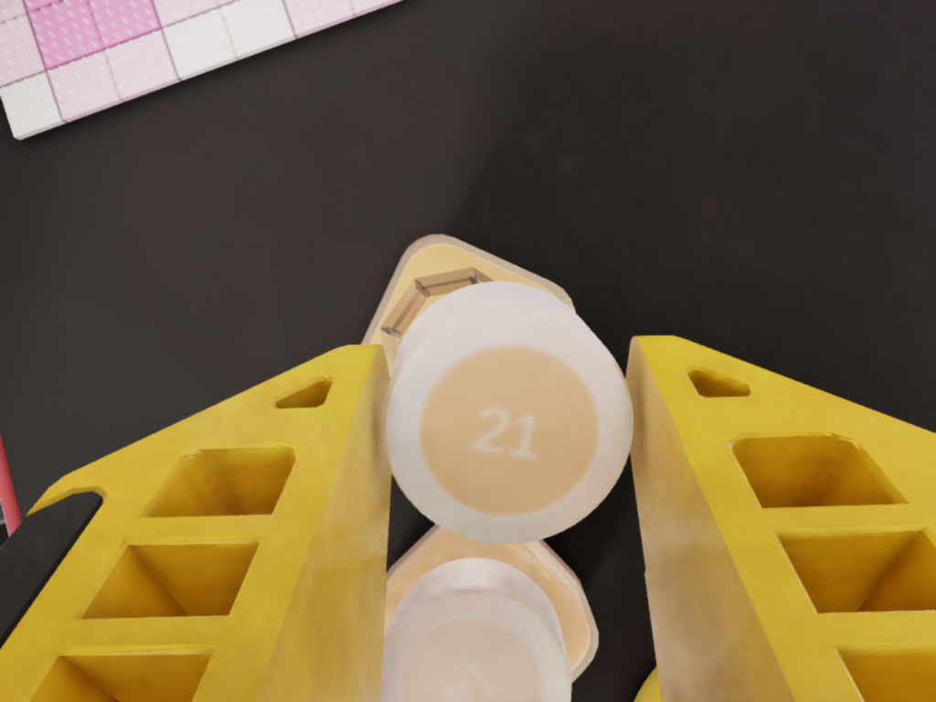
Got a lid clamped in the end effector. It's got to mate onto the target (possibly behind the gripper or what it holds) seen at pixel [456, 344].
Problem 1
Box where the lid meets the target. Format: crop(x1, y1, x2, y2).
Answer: crop(300, 170, 680, 550)
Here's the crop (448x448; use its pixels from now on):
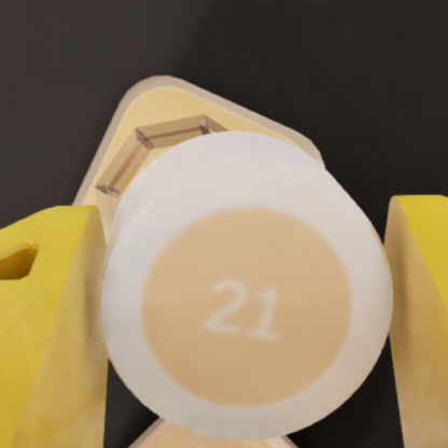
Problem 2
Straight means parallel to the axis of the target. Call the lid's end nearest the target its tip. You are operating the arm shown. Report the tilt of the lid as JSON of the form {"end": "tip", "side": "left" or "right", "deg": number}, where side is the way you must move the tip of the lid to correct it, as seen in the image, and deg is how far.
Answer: {"end": "tip", "side": "right", "deg": 4}
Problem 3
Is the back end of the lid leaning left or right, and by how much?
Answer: Right, 4°
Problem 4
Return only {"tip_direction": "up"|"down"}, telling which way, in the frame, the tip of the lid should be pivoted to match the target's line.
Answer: {"tip_direction": "down"}
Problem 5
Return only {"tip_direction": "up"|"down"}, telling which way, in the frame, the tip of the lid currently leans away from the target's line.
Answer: {"tip_direction": "up"}
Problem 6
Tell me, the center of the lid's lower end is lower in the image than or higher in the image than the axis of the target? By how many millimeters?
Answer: lower, 5.9 mm
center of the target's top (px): (185, 205)
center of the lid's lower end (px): (233, 254)
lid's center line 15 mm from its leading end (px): (243, 296)
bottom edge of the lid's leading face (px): (231, 370)
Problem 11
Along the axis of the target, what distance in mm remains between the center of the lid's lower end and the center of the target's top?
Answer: Hard to tell from nearly end-on: roughly 3 to 15 mm. A look from the side would settle it.
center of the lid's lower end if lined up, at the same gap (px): (180, 202)
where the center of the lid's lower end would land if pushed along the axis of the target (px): (234, 253)
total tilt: 16 degrees
